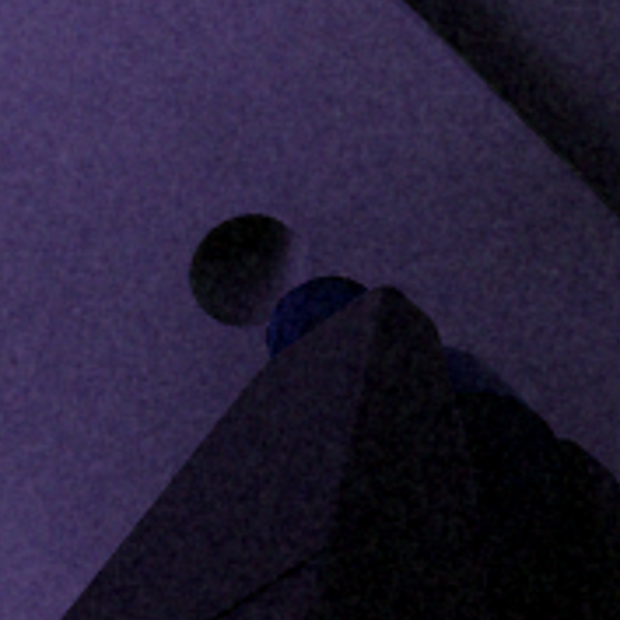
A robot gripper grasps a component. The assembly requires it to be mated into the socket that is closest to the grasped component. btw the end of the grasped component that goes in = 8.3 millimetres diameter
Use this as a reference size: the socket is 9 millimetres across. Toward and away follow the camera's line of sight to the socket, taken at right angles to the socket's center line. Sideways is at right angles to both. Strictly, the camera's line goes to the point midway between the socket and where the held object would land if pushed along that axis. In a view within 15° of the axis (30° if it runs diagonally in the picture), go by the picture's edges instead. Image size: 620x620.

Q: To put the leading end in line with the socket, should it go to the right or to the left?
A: left

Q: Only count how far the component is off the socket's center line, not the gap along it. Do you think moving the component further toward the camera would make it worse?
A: Yes

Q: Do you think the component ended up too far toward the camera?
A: Yes

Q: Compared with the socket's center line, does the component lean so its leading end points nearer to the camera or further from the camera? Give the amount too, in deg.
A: 2° further
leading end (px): (322, 329)
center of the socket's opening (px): (250, 272)
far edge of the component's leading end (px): (348, 378)
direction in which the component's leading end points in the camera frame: [-0.24, -0.23, 0.94]
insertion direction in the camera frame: [-0.18, -0.30, 0.94]

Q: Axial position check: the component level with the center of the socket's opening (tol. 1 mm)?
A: no
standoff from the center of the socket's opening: 18.3 mm
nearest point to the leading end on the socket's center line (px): (298, 369)
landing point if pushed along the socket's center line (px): (271, 235)
